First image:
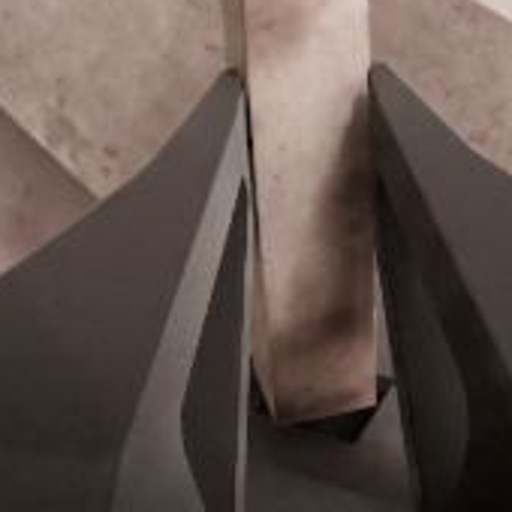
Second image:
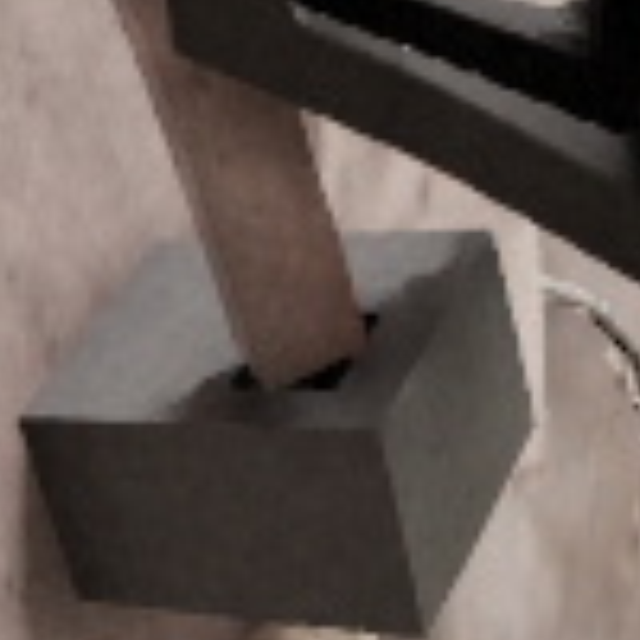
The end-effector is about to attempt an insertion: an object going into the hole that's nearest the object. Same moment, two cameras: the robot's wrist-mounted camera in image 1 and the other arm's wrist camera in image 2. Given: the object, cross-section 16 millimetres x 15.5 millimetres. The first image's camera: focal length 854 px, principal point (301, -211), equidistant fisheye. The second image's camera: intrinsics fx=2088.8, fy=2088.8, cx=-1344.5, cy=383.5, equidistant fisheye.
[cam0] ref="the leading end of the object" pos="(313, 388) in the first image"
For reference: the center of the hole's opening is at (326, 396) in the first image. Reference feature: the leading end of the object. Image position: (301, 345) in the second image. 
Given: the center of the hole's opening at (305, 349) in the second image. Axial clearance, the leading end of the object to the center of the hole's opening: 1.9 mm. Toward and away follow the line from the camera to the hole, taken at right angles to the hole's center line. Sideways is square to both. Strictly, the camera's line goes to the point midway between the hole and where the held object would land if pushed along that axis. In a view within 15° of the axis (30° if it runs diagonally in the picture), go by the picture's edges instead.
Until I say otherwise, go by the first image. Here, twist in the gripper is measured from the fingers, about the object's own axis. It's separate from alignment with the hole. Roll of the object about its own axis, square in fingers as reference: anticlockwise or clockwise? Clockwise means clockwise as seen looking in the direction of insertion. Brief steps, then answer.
Across its leading end, its midline runs from (264, 398) to (360, 377)
Square in the fingers, that would run from (262, 390) to (363, 385)
So it's rolled about 15° anticlockwise
So: anticlockwise
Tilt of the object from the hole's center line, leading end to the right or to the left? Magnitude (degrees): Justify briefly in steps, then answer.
Leading end at (313, 388)
50 mm back along its center line: (297, 124)
If it were straight, that would be at (306, 125)
The difference has a component of 8.4 px to the left
At about 7.35 px/mm, that's 8.4 / 7.35 = 1.1 mm
Its rear end leans asin(1.1 / 50) = 1° that way, so its leading end points to the right
So: 1° right
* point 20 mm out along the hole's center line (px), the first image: (325, 306)
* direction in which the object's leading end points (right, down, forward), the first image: [0.05, 1.00, 0.06]
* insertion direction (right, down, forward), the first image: [0.02, 1.00, 0.06]
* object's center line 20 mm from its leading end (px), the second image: (258, 208)
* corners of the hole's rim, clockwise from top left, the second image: (276, 311), (383, 310), (336, 390), (226, 387)
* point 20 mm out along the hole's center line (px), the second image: (264, 211)
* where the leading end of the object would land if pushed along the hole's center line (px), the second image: (304, 358)
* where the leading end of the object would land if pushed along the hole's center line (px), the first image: (313, 396)
